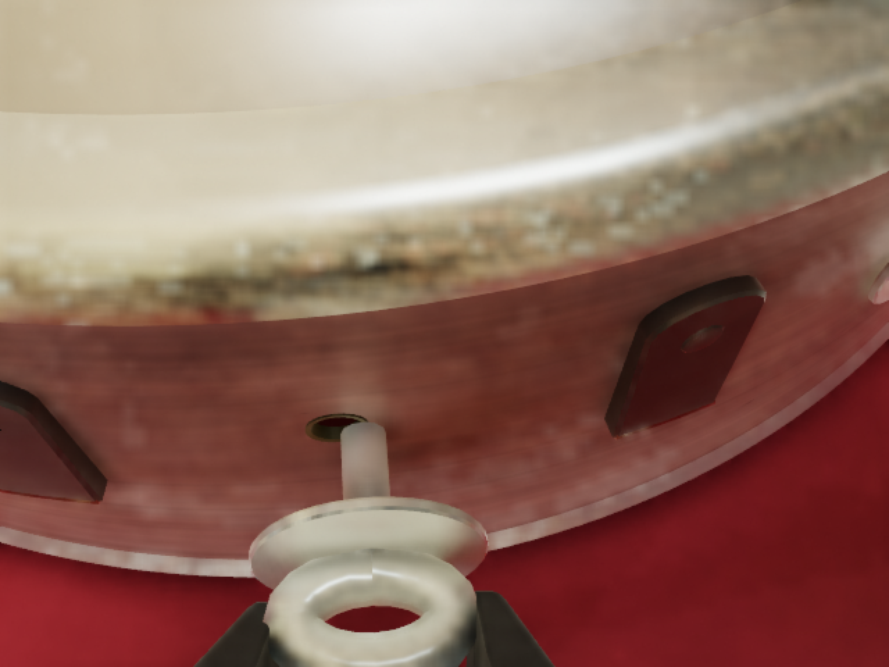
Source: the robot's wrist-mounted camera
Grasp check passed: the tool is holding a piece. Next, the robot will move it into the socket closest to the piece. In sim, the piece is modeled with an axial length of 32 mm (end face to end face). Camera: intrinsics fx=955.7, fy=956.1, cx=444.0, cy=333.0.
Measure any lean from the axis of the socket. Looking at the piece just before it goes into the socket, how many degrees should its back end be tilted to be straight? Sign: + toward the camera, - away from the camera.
-6°

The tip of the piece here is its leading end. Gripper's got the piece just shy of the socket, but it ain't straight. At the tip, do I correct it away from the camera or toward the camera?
Toward

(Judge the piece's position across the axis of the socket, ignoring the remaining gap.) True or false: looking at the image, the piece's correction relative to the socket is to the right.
False

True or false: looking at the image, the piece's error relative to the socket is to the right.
True
